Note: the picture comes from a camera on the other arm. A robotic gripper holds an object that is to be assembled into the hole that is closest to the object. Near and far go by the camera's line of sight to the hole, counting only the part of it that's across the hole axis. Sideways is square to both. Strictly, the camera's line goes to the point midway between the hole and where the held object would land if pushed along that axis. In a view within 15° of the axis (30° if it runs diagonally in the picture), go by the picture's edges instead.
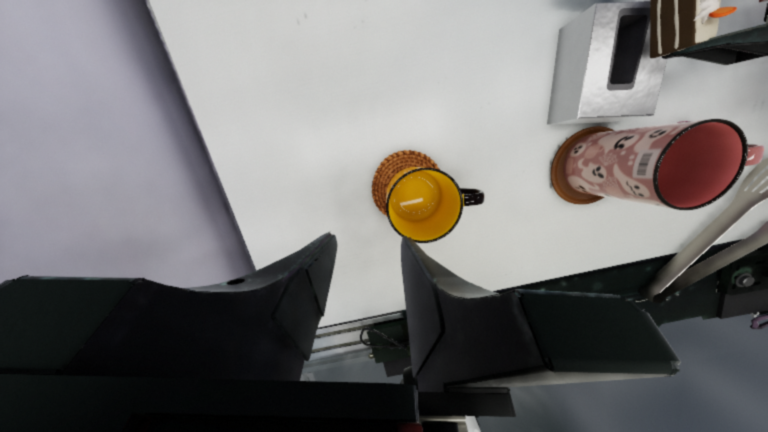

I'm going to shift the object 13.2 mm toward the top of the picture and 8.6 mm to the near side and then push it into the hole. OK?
No. That move goes the wrong way. Tilt the object's tail end 4° to the near side, pivoting on its leading end. Twist it 14° clockwise, as seen from its tail end. Shift the object 13.2 mm toward the bottom of the picture and 8.6 mm to the near side. Then push it straight in.
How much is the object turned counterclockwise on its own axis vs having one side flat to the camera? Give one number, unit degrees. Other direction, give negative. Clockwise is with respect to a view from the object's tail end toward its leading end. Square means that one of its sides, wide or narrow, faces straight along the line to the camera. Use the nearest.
-7
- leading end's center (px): (659, 22)
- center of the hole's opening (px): (627, 50)
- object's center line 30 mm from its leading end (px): (701, 3)
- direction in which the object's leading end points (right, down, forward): [-0.09, -0.25, 0.96]
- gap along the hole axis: 24.7 mm
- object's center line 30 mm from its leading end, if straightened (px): (699, 2)
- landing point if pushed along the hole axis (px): (633, 34)
